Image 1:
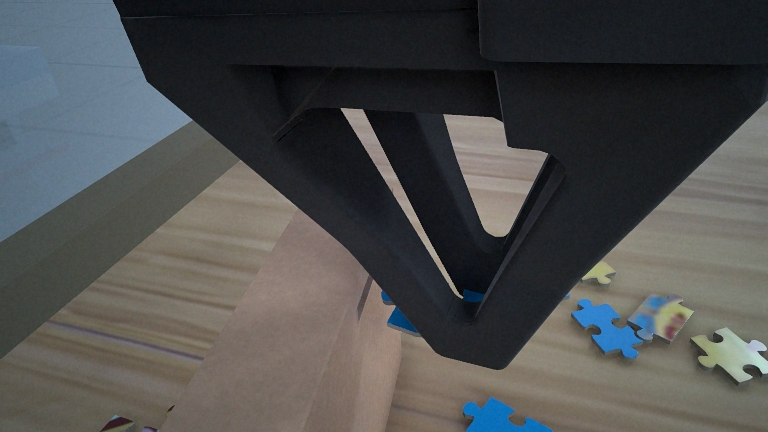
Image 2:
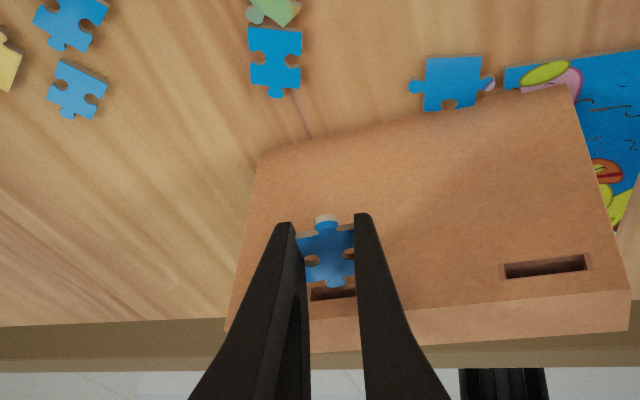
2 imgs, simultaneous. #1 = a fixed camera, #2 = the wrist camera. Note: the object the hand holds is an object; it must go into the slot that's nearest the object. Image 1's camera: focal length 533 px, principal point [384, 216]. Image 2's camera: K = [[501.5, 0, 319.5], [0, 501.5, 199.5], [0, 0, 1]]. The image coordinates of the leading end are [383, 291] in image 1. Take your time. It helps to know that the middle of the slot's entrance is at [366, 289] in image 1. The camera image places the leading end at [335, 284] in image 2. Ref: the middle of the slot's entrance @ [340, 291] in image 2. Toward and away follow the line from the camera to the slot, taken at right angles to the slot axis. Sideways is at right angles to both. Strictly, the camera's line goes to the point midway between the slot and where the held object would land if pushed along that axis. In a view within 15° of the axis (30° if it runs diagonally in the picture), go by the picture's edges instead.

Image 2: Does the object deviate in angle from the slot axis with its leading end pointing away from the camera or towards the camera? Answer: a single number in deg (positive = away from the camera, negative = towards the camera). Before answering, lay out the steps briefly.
Leading end at [335, 284]
30 mm back along its center line: [324, 217]
If it were straight, that would be at [284, 222]
The difference has a component of 18.1 px towards the camera
At about 3.37 px/mm, that's 18.1 / 3.37 = 5.4 mm
Its rear end leans asin(5.4 / 30) = 10° that way, so its leading end points away from the camera
Answer: 10
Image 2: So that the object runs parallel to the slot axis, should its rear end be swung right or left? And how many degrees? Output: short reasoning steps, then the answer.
Leading end at [335, 284]
30 mm back along its center line: [324, 217]
If it were straight, that would be at [284, 222]
The difference has a component of 33.7 px right
At about 4.63 px/mm, that's 33.7 / 4.63 = 7.3 mm
Its rear end leans asin(7.3 / 30) = 14° that way, so its leading end points left
Answer: Left, 14 degrees
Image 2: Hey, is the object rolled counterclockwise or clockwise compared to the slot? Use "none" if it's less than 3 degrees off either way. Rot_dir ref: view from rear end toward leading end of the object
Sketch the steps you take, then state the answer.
Across its leading end, its midline runs from [326, 285] to [345, 282]
Matched to the slot, that would run from [326, 284] to [345, 284]
So it's rolled about 13° counterclockwise
Answer: Counterclockwise
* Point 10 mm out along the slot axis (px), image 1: [409, 292]
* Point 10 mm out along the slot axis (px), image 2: [325, 273]
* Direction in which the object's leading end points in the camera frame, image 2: [0.10, 0.61, 0.79]
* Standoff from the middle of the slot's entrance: 3.9 mm
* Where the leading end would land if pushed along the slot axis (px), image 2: [341, 290]
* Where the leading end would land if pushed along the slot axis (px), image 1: [366, 290]
